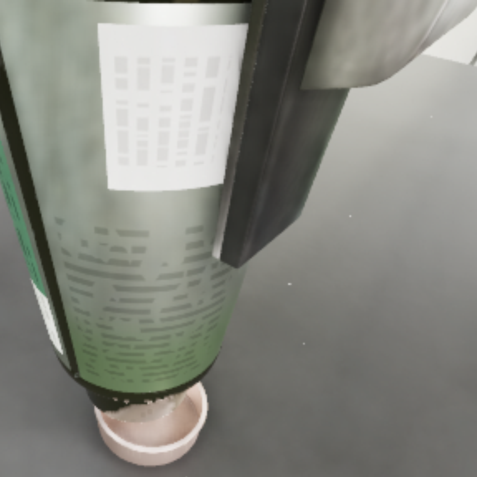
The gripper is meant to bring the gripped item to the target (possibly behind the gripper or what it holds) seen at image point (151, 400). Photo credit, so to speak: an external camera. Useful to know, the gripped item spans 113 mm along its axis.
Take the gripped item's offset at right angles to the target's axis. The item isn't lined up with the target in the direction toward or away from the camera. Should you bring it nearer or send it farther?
Nearer
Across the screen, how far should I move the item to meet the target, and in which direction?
7.3 mm to the right
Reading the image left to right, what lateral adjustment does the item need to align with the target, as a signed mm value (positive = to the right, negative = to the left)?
+7.3 mm
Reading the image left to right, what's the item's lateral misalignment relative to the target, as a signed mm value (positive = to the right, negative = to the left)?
-7.3 mm
